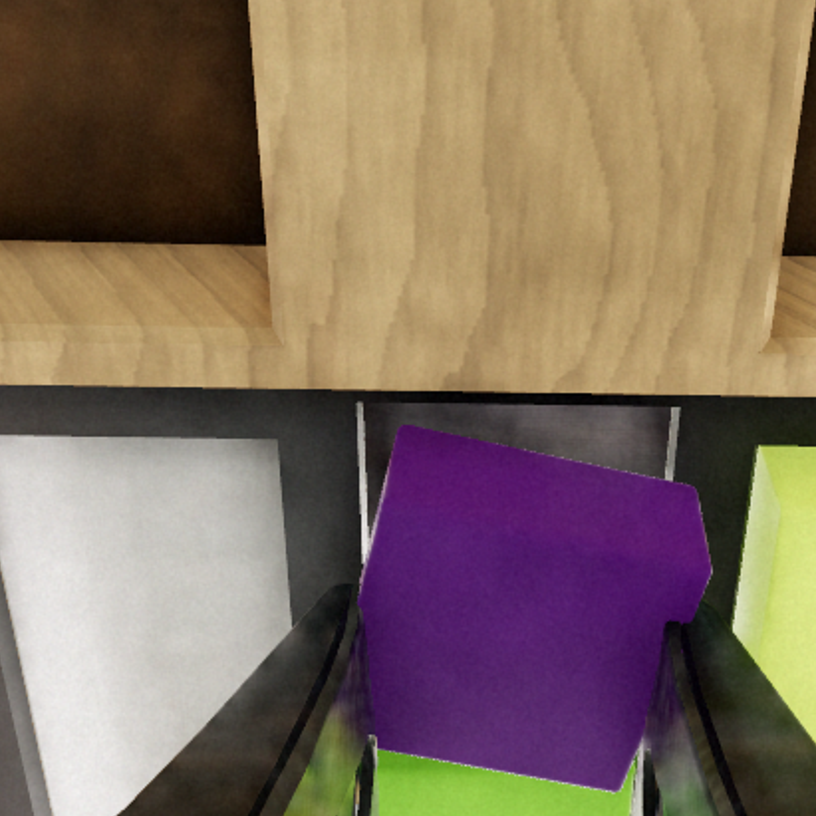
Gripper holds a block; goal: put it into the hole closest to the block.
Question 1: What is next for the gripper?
Roll the block 13 degrees anticlockwise, as seen from its back end. Then slide it straight in.

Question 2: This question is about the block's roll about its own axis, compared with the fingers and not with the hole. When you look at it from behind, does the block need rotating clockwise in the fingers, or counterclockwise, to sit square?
counterclockwise

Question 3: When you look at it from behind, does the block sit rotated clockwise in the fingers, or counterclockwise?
clockwise

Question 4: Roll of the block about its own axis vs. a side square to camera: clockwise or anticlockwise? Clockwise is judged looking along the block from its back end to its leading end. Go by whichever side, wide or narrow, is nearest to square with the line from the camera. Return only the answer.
Clockwise
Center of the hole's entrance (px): [515, 533]
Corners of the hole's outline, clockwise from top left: [354, 401], [681, 405], [657, 650], [365, 648]
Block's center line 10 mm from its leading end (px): [510, 650]
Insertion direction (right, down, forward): [-0.03, -0.41, 0.91]
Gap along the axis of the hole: 4.8 mm
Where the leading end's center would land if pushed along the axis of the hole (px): [514, 533]
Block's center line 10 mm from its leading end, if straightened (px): [514, 649]
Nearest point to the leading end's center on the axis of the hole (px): [515, 567]
